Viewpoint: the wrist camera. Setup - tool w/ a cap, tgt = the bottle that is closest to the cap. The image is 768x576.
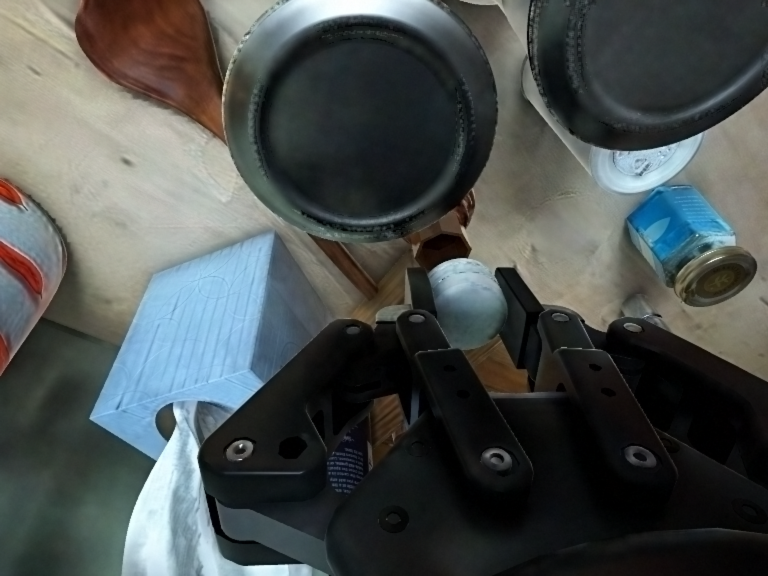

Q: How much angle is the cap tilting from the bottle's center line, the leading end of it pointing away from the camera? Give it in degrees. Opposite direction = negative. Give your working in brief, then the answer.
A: Leading end at (458, 292)
20 mm back along its center line: (468, 320)
If it were straight, that would be at (469, 330)
The difference has a component of 8.9 px toward the camera
At about 1.88 px/mm, that's 8.9 / 1.88 = 4.7 mm
Its tail end leans asin(4.7 / 20) = 14° that way, so its leading end points away from the camera
Answer: 14

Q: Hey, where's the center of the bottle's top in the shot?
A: (443, 253)

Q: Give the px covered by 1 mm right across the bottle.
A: 2.4

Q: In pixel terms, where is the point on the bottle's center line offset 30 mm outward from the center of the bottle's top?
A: (456, 303)

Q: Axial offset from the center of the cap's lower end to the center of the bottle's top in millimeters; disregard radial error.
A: 24.6 mm

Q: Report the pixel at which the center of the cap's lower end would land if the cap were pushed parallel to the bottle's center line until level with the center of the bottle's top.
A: (447, 252)
